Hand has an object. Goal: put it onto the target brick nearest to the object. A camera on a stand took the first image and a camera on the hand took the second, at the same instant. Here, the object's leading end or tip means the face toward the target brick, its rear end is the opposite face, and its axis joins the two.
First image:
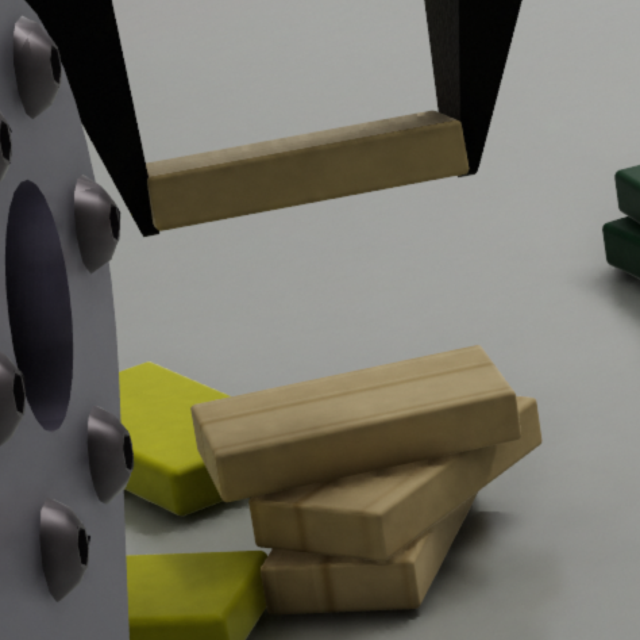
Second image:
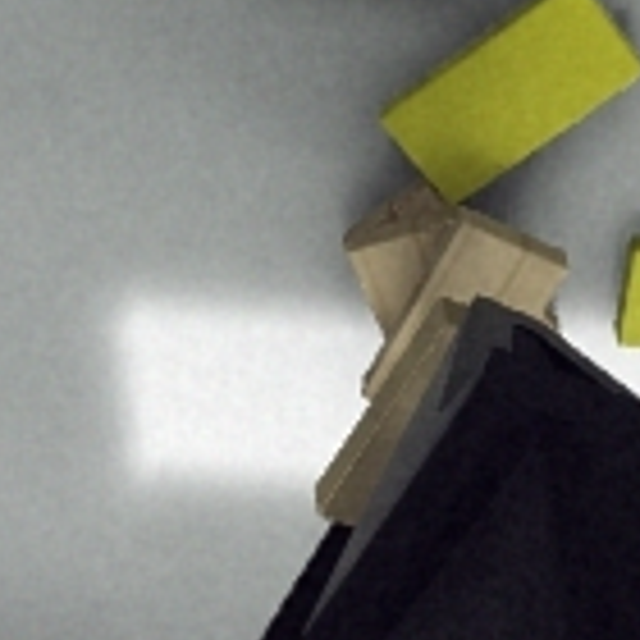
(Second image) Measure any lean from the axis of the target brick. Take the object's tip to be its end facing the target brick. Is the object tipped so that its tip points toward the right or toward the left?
Its tip points toward the left.
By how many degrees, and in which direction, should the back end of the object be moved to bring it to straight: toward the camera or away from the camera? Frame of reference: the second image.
6°, toward the camera
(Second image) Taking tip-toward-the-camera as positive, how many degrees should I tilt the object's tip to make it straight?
-6 degrees
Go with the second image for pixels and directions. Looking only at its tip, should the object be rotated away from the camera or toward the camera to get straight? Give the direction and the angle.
Away from the camera, 6°
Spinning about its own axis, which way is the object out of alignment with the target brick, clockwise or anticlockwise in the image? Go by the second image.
It's out clockwise.
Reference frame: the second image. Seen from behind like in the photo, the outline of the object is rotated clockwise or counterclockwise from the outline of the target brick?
clockwise
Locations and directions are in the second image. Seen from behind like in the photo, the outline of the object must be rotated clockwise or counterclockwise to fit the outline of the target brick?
counterclockwise
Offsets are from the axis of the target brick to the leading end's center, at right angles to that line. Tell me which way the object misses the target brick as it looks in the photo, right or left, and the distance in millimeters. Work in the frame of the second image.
Left, 4.2 millimeters
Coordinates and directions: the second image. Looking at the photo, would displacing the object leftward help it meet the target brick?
No
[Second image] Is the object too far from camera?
No
